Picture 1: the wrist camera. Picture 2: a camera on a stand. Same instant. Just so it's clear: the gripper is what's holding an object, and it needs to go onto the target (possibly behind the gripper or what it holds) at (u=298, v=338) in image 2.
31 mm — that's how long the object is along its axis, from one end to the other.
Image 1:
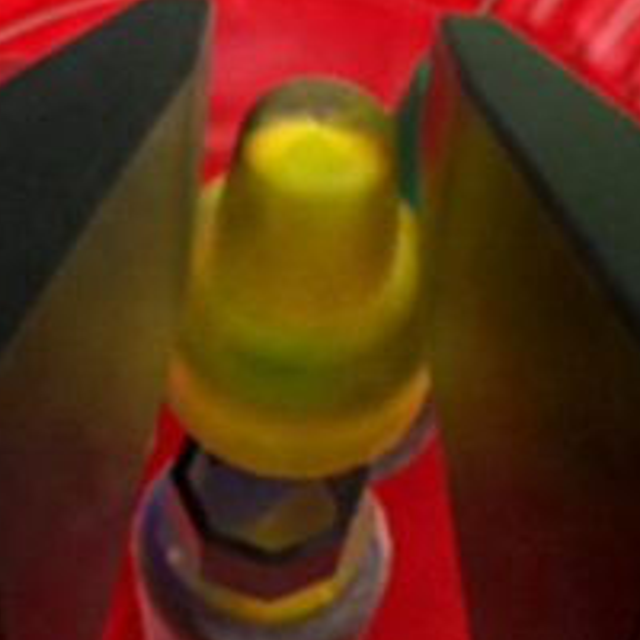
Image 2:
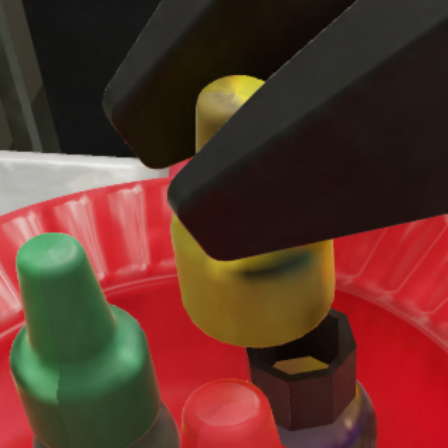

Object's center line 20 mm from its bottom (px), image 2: (246, 171)
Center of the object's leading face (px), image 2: (258, 293)
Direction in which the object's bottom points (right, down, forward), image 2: [0.05, 0.60, 0.80]
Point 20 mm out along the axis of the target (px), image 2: (294, 230)
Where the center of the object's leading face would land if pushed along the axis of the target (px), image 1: (282, 414)
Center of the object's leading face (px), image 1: (290, 359)
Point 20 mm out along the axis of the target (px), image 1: (284, 372)
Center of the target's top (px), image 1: (270, 472)
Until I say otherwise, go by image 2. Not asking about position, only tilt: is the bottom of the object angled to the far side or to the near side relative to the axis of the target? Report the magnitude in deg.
Far side, 0.3°
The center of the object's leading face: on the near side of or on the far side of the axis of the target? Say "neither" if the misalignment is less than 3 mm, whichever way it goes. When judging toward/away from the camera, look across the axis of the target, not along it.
neither
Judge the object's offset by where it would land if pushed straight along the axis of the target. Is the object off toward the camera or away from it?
toward
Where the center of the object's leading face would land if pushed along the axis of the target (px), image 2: (263, 349)
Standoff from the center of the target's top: 0.0109 m
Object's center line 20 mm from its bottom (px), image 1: (308, 225)
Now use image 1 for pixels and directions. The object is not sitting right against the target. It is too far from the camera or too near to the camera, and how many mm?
Too far from the camera, by 5.4 mm.
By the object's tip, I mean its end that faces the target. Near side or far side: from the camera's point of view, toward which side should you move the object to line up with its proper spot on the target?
Near side
